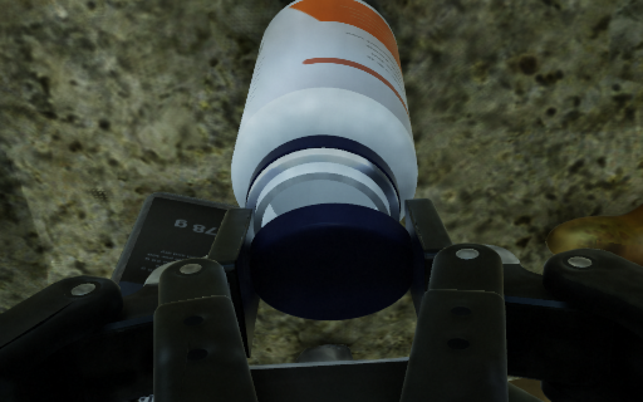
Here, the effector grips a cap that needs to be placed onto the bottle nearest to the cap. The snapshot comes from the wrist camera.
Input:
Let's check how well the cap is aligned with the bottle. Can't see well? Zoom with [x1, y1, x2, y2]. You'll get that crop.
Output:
[230, 110, 490, 370]
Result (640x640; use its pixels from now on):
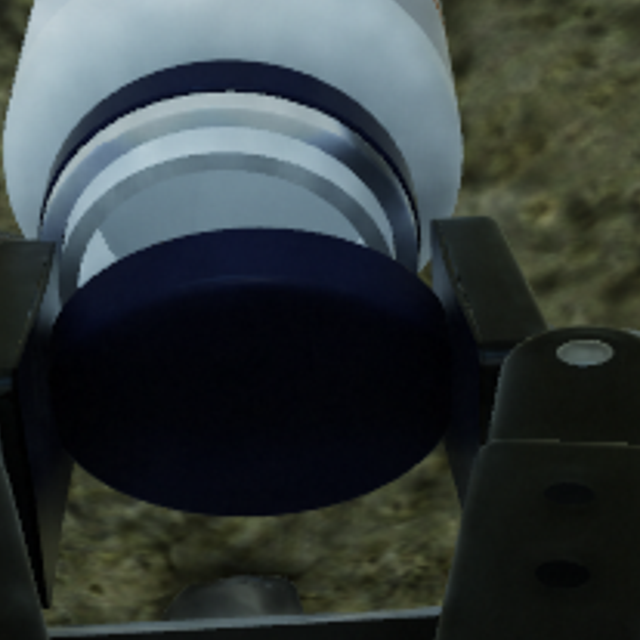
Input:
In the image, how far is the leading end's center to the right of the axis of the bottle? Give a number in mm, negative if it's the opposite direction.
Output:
+2.4
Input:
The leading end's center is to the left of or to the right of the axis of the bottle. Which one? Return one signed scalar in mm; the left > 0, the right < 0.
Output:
-2.4
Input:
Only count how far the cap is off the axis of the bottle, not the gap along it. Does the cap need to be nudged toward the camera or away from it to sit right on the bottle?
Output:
Toward it
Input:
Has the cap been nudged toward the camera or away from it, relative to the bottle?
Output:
Away from it
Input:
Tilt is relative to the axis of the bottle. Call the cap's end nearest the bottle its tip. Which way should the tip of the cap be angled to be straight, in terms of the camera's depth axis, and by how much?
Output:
Away from the camera, 14°
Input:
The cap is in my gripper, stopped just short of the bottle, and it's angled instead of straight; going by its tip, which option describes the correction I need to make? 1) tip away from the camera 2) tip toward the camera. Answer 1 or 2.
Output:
1
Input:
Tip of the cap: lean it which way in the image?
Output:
Right
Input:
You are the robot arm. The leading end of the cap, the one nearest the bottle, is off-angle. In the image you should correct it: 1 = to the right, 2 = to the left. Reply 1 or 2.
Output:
1
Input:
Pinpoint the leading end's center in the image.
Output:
x=250, y=357
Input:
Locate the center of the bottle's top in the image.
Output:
x=227, y=294
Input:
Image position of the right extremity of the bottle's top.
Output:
x=398, y=299
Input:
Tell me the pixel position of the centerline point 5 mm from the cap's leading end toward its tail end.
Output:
x=252, y=400
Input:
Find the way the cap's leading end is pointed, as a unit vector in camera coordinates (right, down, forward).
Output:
[-0.02, -0.76, 0.65]
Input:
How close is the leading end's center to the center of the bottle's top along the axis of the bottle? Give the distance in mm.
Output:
6.1 mm
